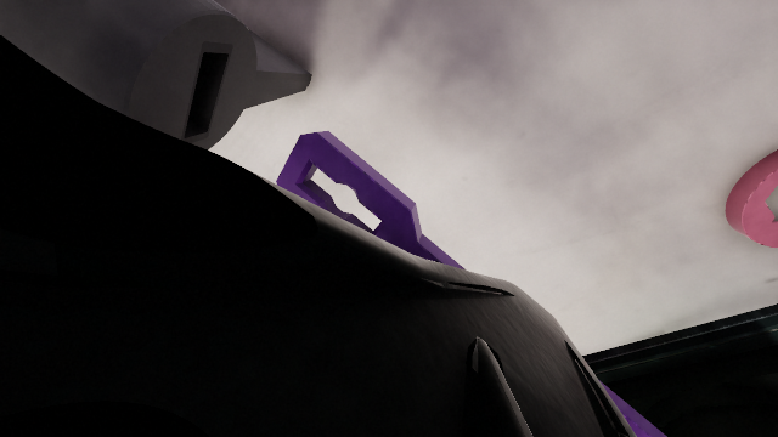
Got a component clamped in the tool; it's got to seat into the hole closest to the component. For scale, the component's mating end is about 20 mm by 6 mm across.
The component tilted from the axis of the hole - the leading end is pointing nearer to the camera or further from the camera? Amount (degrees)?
9° further
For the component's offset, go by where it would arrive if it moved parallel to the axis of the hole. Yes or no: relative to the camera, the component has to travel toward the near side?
No
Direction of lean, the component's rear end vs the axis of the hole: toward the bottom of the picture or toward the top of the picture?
Down
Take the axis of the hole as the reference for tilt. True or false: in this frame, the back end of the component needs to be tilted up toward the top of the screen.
True
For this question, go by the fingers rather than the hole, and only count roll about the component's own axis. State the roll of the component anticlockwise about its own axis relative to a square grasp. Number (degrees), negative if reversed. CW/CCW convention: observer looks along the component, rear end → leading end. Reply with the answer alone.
-1
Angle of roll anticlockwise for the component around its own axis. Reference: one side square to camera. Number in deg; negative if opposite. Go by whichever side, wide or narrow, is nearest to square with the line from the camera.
29
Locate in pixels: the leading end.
[294, 157]
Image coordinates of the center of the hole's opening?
[205, 97]
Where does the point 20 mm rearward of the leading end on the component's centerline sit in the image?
[357, 209]
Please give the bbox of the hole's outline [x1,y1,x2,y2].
[183, 52, 228, 138]
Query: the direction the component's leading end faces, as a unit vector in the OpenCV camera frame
[-0.77, -0.64, -0.01]
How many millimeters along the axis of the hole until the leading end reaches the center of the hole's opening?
25.7 mm
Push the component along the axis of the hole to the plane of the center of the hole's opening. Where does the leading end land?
[196, 92]
